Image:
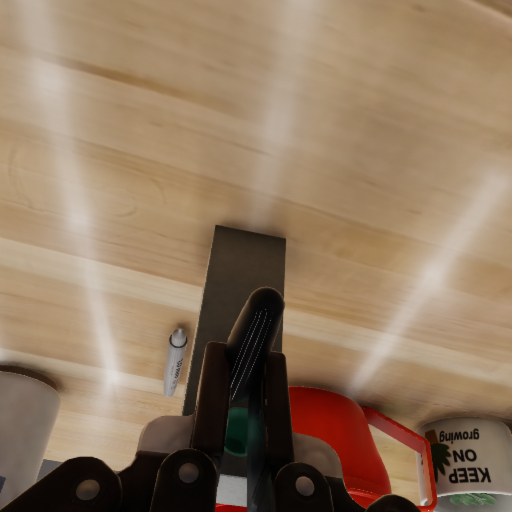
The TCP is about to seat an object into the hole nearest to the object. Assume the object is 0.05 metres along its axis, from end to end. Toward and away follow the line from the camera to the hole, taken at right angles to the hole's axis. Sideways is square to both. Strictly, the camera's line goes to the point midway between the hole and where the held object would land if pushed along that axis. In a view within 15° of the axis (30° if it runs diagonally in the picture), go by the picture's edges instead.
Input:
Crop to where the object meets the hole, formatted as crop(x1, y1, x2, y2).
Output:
crop(120, 240, 320, 440)
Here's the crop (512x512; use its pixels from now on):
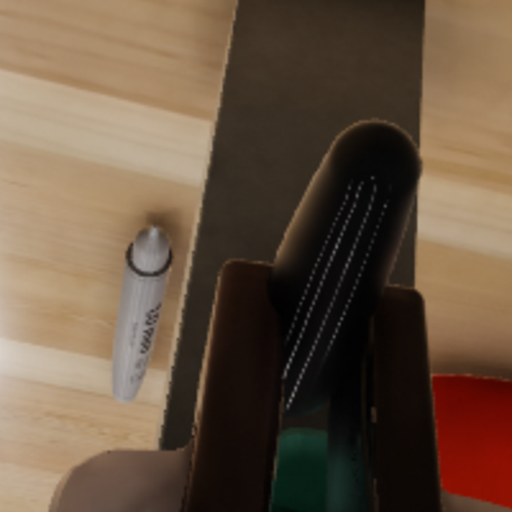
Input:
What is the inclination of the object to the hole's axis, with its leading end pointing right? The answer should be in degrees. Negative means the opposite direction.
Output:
0
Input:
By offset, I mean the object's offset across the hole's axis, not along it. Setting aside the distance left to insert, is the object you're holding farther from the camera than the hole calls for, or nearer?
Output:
Farther
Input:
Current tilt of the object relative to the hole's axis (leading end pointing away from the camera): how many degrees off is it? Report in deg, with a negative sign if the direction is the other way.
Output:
0
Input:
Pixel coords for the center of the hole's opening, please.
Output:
[310, 486]
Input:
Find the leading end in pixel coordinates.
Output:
[290, 370]
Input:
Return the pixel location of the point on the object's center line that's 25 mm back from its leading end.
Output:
[330, 274]
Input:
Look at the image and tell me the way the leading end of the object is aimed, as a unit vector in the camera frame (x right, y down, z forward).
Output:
[-0.21, 0.62, 0.75]
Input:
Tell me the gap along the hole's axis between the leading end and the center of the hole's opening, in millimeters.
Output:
21.4
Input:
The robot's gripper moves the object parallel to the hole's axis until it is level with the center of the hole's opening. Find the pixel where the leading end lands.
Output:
[263, 435]
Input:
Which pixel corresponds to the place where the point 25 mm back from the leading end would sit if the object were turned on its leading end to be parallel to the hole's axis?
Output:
[330, 274]
